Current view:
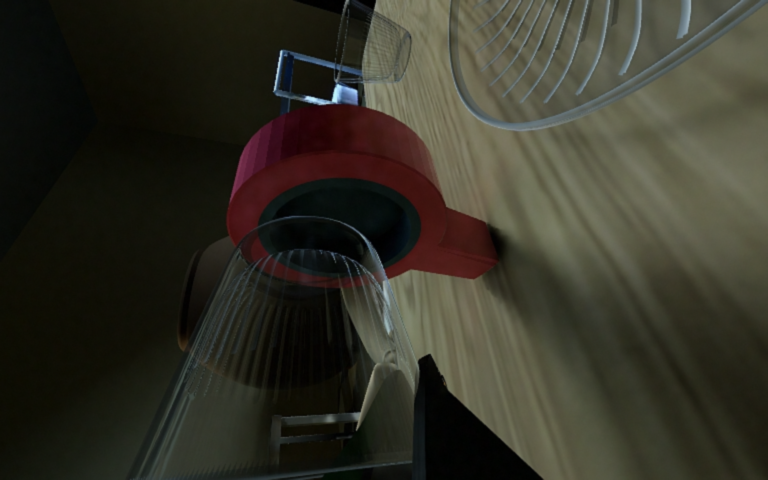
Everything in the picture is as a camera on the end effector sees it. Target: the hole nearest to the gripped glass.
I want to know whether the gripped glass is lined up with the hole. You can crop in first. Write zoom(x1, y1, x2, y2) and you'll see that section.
zoom(20, 10, 490, 480)
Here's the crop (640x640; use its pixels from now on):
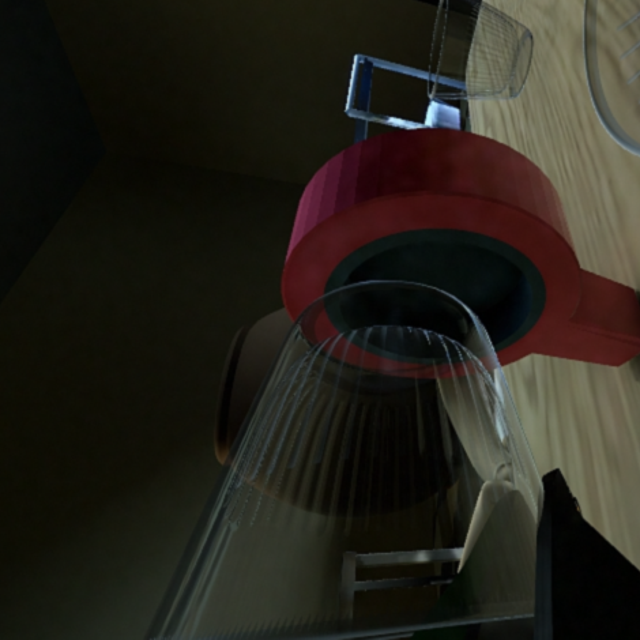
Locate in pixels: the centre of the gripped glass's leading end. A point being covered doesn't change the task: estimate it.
(392, 333)
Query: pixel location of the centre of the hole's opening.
(438, 309)
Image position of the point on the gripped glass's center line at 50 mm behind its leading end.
(387, 500)
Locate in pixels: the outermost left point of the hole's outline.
(340, 308)
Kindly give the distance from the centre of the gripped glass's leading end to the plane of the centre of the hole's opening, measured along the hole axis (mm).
15 mm
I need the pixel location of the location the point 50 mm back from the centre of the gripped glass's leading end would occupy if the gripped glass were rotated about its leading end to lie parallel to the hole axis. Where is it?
(385, 499)
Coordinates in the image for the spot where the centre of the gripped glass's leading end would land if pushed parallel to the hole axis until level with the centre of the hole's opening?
(394, 297)
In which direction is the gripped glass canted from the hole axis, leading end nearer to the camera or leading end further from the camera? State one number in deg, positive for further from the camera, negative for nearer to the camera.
-1
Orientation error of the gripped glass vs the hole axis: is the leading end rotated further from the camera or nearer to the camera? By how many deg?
Nearer, 1 degree
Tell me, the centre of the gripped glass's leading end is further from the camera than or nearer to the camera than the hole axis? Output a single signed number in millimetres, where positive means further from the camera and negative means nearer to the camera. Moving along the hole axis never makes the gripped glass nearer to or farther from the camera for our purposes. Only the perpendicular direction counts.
-7
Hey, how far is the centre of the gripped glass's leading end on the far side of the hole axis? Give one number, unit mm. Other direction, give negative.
-7
